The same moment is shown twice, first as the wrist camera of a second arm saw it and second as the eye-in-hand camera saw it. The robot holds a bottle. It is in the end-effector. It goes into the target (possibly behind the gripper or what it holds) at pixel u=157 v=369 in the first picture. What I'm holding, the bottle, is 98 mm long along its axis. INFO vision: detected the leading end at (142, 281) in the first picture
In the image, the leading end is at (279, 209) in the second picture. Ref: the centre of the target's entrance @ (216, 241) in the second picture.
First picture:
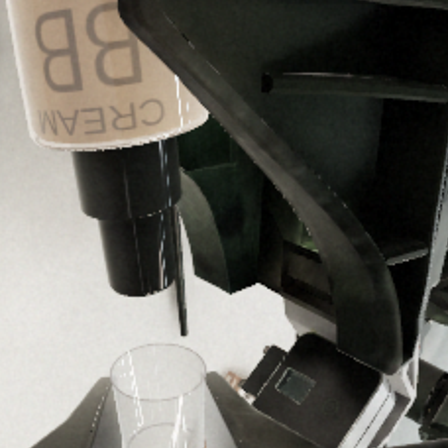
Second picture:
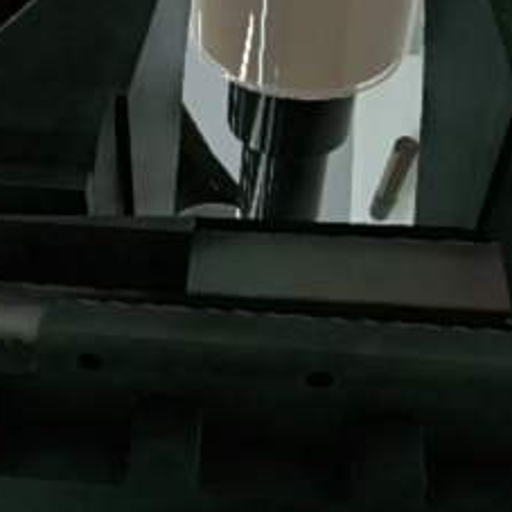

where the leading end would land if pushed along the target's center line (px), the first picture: (147, 339)
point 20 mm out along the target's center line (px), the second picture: (221, 171)
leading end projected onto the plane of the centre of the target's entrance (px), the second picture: (271, 267)
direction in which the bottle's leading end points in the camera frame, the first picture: [0.09, 0.82, 0.57]

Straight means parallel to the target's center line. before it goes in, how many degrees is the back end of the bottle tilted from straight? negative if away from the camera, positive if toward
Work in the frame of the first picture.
+3°

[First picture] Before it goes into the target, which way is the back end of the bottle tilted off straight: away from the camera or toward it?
The back end is tilted 3° toward the camera.
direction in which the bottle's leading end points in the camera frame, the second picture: [-0.03, 0.80, 0.59]
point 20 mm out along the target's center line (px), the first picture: (152, 293)

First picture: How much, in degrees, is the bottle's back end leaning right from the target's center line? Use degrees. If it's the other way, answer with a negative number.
-3
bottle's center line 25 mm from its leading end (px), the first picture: (128, 181)

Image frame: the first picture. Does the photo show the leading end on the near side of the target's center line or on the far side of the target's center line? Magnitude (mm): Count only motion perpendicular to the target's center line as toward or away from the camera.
13.0 mm to the far side

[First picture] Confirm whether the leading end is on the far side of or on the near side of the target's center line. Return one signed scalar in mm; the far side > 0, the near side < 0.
+13.0
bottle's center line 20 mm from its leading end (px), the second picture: (288, 125)
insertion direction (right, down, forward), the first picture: [0.04, 0.85, 0.53]
